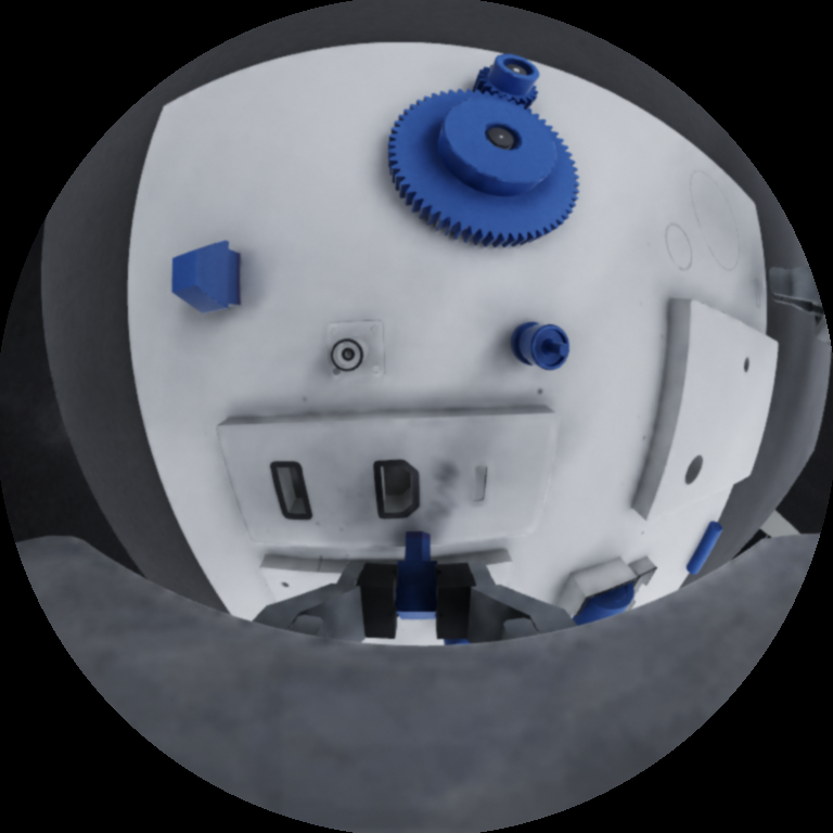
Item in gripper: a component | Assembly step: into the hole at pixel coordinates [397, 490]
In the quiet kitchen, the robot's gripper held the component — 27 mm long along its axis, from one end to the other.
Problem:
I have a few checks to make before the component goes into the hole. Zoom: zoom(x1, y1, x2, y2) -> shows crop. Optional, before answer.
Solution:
zoom(320, 450, 540, 670)
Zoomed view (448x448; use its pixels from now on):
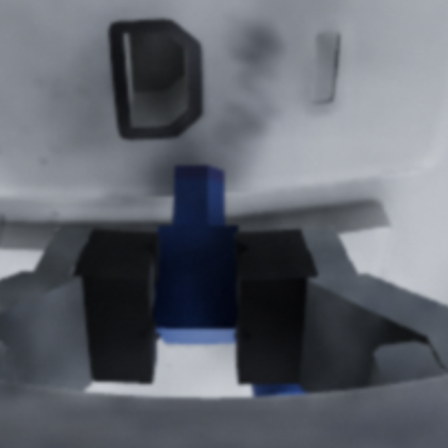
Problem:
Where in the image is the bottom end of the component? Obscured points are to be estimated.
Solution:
[200, 184]
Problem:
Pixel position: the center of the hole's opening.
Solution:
[157, 82]
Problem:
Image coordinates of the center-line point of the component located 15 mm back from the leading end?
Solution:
[200, 267]
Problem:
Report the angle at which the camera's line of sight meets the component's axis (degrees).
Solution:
68.5
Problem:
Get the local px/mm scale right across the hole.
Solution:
6.2
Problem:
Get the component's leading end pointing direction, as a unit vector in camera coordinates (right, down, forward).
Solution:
[0.01, -0.69, 0.72]
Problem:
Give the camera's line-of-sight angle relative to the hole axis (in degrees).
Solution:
32.5
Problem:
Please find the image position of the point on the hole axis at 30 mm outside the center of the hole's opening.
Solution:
[160, 214]
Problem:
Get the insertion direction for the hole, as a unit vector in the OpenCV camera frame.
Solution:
[-0.07, -0.31, 0.95]
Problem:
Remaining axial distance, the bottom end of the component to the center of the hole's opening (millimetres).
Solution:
4 mm
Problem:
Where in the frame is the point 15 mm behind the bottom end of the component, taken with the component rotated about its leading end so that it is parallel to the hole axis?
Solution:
[208, 248]
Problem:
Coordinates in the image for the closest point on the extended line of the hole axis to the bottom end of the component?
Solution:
[157, 97]
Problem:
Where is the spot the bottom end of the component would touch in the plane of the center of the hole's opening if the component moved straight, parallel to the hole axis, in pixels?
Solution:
[199, 169]
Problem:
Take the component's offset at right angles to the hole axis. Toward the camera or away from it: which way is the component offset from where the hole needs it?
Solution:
Away
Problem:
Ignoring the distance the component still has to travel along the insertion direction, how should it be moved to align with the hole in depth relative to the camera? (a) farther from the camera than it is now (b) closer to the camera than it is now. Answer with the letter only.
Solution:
b
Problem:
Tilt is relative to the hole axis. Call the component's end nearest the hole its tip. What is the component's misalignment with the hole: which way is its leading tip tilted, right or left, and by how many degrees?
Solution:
Right, 5.3 degrees
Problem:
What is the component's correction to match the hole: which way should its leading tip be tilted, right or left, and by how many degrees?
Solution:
Left, 5.3 degrees
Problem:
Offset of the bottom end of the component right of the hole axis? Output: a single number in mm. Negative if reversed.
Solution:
6
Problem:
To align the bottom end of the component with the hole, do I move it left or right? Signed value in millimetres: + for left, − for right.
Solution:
6
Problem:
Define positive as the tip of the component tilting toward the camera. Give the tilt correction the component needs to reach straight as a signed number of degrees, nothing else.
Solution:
-26.0
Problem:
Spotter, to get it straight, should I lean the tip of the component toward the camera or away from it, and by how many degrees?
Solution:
Away from the camera, 26.0°
